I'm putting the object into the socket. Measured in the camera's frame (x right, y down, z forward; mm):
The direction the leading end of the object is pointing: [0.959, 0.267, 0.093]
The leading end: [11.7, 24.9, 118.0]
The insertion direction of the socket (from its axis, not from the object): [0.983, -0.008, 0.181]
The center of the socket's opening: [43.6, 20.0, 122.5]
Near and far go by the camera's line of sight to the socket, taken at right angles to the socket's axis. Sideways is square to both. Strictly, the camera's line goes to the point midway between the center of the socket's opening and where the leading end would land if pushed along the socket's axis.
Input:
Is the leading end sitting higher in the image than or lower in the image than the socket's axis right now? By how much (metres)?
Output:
lower, 0.0042 m
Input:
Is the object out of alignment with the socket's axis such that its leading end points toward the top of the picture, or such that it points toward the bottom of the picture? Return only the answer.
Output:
down
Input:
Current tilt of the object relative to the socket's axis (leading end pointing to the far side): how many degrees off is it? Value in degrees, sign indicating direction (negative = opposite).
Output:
-2
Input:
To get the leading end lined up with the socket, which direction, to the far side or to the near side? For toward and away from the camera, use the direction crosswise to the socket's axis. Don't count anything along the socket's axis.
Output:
near side
